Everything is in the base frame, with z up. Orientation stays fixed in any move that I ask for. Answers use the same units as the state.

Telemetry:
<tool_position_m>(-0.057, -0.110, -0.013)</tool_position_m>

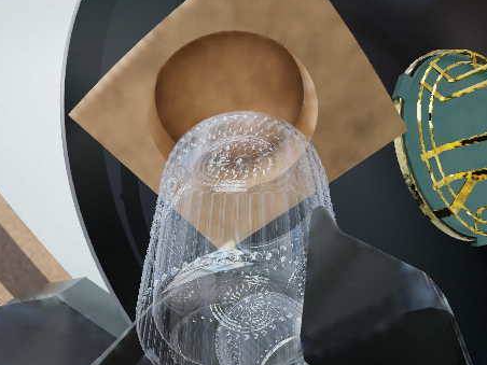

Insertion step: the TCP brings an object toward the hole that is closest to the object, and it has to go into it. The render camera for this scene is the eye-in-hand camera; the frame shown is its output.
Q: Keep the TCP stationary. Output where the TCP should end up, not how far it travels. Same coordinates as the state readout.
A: (-0.057, -0.110, -0.013)
